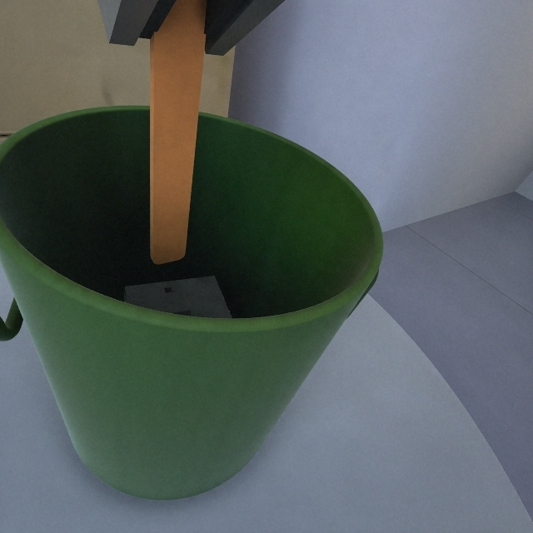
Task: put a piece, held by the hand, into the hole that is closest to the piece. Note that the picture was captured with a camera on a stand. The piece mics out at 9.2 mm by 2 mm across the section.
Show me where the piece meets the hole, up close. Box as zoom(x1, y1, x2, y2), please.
zoom(80, 150, 310, 380)
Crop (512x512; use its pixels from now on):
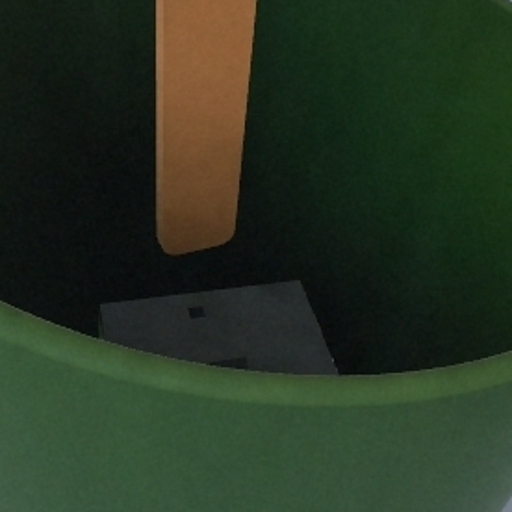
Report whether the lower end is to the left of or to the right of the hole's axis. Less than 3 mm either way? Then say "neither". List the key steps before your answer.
Lower end at x=196, y=244, hole at x=213, y=371
Gap along the axis ≈ 25.1 mm
Pushed straight in, it lands at x=187, y=368
Its miss has a component of 25.9 px to the left
Scale that way ≈ 6.97 px/mm
Offset = 25.9 / 6.97 = 3.7 mm
=> Left
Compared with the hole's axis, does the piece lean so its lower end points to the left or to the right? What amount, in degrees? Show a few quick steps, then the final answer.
Lower end at x=196, y=244
30 mm back along its center line: x=206, y=24
If it were straight, that would be at x=211, y=24
The difference has a component of 4.8 px to the left
At about 10.57 px/mm, that's 4.8 / 10.57 = 0.5 mm
Its upper end leans asin(0.5 / 30) = 1° that way, so its lower end points to the right
=> 1° right
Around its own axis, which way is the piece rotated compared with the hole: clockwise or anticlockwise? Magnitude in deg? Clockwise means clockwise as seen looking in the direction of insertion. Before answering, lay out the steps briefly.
Across its lower end, its midline runs from x=160, y=252 to x=229, y=237
Matched to the hole, that would run from x=158, y=248 to x=231, y=241
So it's rolled about 10° anticlockwise
=> 10° anticlockwise
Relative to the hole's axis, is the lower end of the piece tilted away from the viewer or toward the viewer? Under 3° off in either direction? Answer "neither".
neither
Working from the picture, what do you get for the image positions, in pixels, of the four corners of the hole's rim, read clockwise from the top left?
x=174, y=368, x=245, y=356, x=250, y=373, x=179, y=386
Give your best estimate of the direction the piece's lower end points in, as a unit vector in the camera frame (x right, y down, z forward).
[-0.23, 0.71, 0.66]
